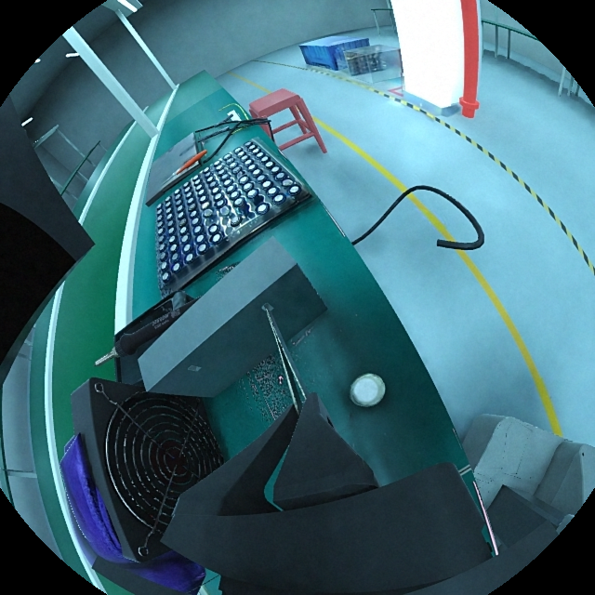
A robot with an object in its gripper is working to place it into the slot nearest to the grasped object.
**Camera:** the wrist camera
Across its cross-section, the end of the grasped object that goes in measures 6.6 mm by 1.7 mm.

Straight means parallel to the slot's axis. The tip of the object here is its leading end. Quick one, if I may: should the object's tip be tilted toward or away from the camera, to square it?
Away
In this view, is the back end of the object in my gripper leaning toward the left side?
Yes
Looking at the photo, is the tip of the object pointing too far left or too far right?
It's pointing too far right.
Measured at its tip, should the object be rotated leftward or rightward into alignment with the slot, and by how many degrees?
Leftward, 12°
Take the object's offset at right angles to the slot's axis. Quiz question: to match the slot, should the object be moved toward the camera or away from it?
Away from it
